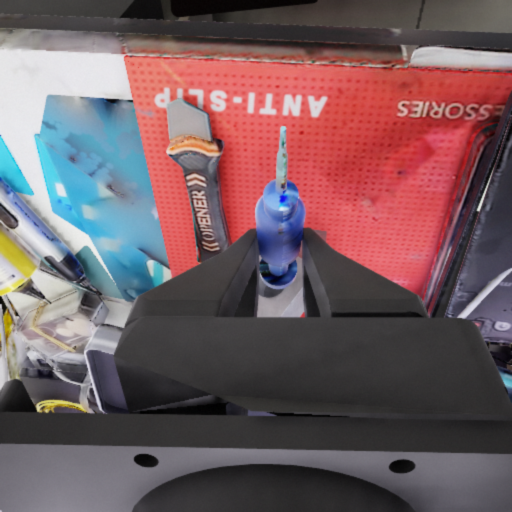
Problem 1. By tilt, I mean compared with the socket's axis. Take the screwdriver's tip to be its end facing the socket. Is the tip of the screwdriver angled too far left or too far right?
Too far left
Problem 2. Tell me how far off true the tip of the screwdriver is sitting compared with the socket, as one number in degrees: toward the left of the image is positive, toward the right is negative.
13°
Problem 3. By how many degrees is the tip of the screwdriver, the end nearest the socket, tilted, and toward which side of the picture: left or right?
13° to the left
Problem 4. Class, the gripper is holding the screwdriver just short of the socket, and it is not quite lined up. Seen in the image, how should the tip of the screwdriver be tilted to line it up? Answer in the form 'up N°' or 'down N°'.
down 3°
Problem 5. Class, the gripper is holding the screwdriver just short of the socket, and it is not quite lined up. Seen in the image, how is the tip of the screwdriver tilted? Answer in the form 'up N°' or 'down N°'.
up 3°
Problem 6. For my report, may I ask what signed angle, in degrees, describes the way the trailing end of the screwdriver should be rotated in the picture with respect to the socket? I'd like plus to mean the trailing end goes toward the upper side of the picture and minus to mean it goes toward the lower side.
+3°
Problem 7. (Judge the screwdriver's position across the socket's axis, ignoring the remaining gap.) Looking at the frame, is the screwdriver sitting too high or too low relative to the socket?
Too low
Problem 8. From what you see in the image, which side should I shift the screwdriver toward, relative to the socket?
The left
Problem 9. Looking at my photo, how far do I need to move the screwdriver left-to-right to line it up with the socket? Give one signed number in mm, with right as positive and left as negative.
-8.3 mm
